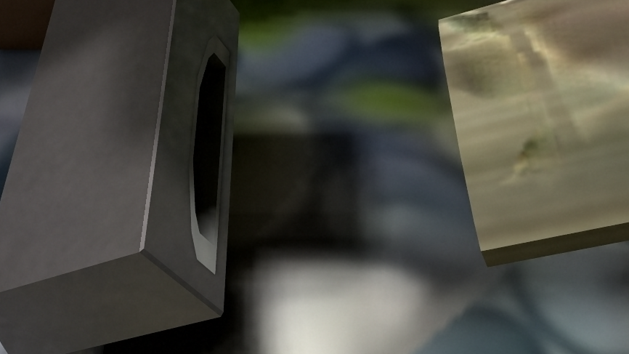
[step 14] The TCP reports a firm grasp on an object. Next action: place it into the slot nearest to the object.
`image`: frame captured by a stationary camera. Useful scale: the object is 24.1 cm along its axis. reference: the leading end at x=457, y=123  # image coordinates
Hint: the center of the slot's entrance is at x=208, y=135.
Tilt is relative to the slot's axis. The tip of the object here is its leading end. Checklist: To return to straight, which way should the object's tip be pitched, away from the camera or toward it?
The tip should be pitched 4° away from the camera.
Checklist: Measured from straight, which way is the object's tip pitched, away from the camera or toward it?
The tip is pitched 4° toward the camera.
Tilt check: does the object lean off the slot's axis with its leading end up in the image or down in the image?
Up
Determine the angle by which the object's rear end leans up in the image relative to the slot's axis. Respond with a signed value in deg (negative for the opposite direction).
-4
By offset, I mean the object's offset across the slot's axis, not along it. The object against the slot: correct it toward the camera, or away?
away
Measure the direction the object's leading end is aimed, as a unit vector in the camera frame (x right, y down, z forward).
[-0.92, 0.24, 0.32]
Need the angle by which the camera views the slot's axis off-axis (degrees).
64 deg
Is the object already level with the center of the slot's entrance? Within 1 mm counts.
No
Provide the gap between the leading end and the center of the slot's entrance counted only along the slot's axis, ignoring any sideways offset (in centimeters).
5.14 cm
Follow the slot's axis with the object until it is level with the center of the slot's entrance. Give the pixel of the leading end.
x=180, y=208
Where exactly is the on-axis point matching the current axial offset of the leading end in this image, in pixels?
x=453, y=51
